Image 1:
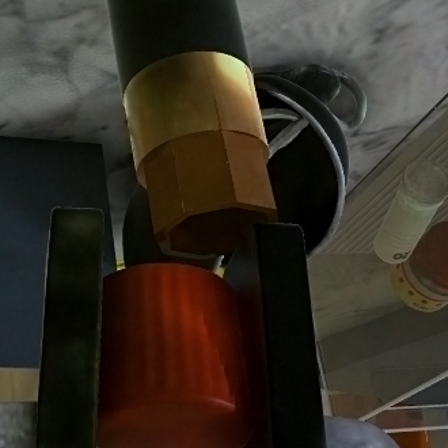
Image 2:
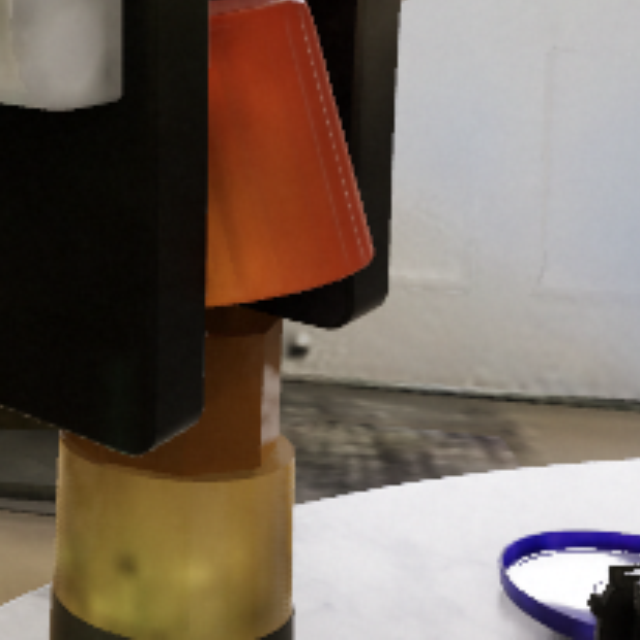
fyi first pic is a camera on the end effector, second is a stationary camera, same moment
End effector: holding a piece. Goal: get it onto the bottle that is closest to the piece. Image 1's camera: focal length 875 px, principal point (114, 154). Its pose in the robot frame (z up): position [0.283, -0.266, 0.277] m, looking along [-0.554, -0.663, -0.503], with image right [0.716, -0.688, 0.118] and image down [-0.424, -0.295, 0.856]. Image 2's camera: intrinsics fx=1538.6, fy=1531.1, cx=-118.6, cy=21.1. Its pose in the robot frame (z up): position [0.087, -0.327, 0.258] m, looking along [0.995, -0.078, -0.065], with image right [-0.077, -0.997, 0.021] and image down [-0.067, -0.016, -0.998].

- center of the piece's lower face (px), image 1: (160, 304)
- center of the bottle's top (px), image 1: (217, 232)
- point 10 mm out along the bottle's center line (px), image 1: (230, 297)
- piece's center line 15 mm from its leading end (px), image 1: (167, 398)
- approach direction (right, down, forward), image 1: [-0.12, -0.86, 0.50]
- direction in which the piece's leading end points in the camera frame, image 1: [-0.03, -0.76, 0.65]
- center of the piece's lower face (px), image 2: (223, 272)
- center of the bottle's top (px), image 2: (172, 311)
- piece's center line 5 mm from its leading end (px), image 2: (212, 211)
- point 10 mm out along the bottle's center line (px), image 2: (176, 199)
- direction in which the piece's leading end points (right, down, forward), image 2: [0.17, 0.99, 0.02]
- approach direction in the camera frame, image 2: [-0.02, 1.00, 0.07]
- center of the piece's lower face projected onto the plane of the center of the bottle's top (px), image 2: (220, 351)
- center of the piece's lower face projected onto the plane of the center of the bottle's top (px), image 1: (154, 264)

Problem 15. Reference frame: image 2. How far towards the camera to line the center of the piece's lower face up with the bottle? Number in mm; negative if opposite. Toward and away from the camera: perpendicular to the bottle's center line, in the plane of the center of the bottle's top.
-12

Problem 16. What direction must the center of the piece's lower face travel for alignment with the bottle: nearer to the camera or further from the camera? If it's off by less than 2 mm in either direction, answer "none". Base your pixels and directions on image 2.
further

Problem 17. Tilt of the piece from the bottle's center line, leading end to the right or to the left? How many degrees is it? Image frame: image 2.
11.3 deg right

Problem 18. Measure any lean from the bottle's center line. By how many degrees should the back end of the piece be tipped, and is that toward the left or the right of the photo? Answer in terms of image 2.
11.3°, toward the right.

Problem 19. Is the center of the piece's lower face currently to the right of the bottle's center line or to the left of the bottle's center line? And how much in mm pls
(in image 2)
4 mm right

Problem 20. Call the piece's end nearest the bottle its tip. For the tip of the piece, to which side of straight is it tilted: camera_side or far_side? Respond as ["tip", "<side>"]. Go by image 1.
["tip", "far_side"]
